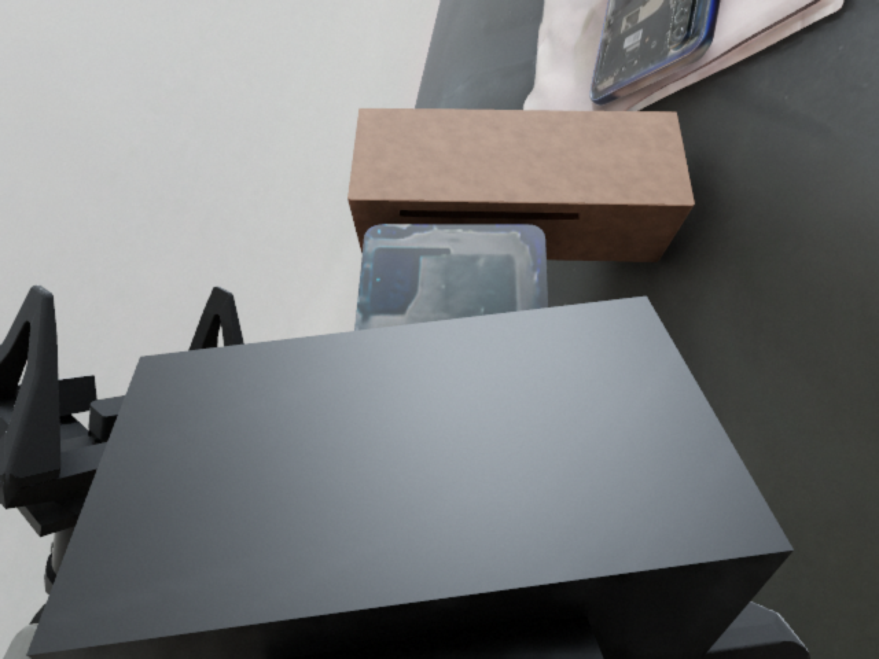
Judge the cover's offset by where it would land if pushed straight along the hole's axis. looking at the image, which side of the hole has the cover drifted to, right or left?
left

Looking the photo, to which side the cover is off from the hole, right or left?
Left

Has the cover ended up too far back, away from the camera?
No
